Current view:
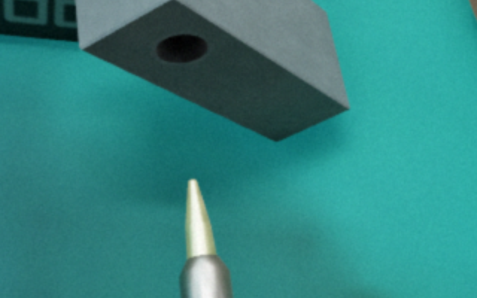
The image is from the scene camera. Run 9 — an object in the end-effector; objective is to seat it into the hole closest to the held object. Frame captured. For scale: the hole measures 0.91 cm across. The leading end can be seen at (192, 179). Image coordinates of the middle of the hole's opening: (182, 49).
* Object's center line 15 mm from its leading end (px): (203, 267)
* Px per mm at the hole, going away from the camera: 3.1
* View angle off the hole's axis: 57.0 degrees
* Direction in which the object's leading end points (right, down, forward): [-0.22, -0.88, 0.42]
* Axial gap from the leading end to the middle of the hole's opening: 26.4 mm
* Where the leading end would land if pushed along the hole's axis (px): (172, 43)
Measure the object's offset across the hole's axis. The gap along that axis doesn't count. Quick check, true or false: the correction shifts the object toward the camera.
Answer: False
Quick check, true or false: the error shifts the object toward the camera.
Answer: True
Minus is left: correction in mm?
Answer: 1.5 mm
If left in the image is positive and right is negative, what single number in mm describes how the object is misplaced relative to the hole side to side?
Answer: +1.5 mm
